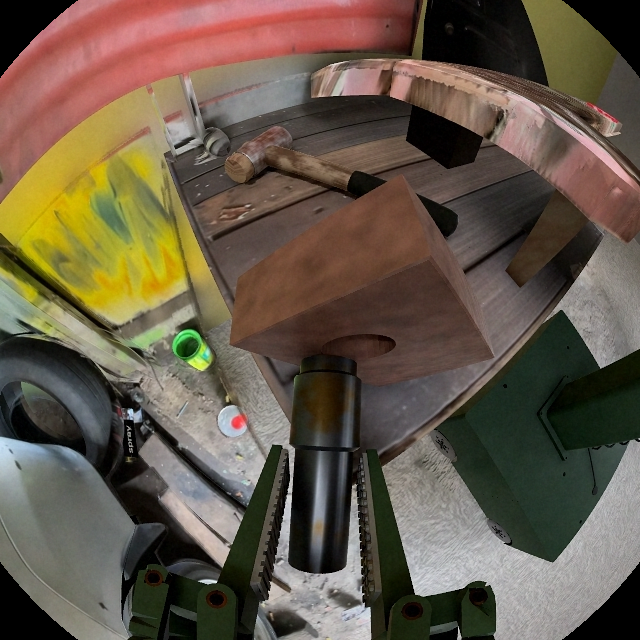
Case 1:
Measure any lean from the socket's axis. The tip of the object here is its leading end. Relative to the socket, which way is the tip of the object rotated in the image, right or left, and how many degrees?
Right, 5 degrees

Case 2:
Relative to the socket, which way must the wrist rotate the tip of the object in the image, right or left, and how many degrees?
Left, 5 degrees

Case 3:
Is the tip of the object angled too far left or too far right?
Too far right

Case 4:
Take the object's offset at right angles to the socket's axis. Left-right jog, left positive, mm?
-15.2 mm

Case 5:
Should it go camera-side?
Yes.

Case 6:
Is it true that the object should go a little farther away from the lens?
No

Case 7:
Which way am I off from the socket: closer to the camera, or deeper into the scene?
Deeper into the scene.
